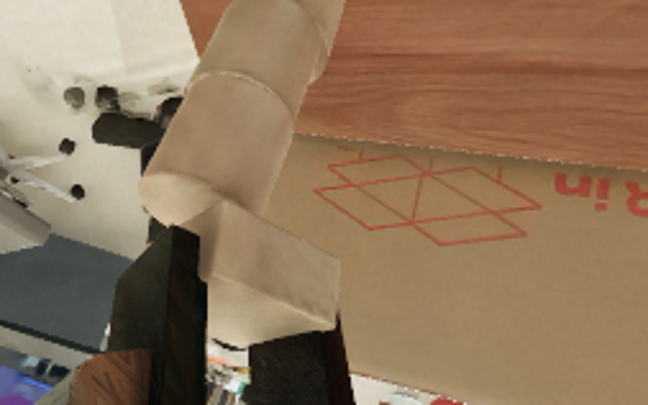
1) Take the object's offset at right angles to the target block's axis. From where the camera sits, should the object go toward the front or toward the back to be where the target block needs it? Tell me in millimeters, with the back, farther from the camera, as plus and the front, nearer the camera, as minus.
+8.2 mm
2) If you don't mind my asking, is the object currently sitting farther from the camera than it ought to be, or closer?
closer
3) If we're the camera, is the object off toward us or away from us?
toward us
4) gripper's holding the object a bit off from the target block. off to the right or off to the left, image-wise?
to the right
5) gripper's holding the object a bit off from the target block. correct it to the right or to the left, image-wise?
to the left
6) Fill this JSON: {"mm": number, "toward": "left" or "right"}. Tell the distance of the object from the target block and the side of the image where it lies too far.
{"mm": 12.0, "toward": "right"}
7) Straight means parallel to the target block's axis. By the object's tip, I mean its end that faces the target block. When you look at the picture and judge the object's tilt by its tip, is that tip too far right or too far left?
The tip is too far left.
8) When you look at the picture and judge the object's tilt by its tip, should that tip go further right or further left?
The tip should go further right.
